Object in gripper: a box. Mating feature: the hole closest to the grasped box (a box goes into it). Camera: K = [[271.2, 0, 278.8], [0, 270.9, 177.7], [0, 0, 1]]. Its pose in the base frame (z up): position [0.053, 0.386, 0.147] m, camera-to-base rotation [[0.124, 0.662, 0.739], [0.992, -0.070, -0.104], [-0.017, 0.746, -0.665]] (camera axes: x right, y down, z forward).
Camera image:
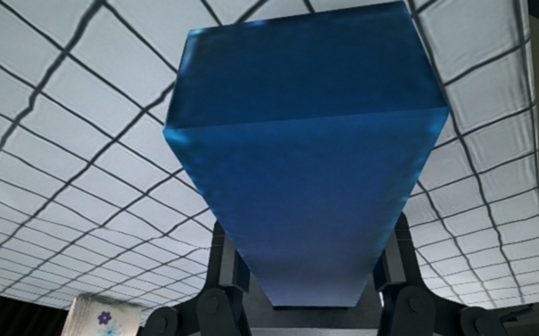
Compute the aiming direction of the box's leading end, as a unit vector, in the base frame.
[0.99, 0.00, -0.10]

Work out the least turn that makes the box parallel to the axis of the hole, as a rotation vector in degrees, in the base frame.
[0, -6, 0]

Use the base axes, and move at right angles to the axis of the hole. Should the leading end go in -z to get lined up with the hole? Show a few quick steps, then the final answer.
Move right ≈ -2.7 mm, along [0.00, 1.00, -0.05]
Move away from the camera ≈ 3.2 mm, along [0.00, -0.05, -1.00]
z: -2.7 × -0.05 + 3.2 × -1.0 = -3.1 mm
Final answer: yes

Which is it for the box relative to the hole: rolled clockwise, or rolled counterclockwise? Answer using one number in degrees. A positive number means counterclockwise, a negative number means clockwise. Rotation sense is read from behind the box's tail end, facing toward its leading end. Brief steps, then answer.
Across its leading end, its midline runs from (272, 279) to (352, 278)
Matched to the hole, that would run from (272, 279) to (351, 278)
So it's rolled about 1° clockwise
Final answer: -1

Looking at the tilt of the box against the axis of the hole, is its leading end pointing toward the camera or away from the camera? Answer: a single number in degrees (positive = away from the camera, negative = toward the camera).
6

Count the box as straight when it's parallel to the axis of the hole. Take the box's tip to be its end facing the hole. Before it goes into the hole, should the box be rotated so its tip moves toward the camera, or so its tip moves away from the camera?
It should be rotated so its tip moves toward the camera.

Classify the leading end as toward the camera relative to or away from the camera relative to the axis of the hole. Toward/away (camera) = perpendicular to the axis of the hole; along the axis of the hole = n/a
toward
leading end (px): (311, 278)
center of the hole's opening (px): (308, 284)
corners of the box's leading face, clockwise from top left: (273, 254), (349, 253), (355, 306), (271, 306)
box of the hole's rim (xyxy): [270, 261, 349, 310]
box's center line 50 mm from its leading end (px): (309, 252)
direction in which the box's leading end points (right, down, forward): [0.12, 0.58, 0.80]
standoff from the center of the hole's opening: 19.0 mm
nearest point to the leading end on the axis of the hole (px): (307, 274)
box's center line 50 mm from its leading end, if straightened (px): (308, 243)
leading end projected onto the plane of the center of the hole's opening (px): (312, 288)
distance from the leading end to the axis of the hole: 4.2 mm
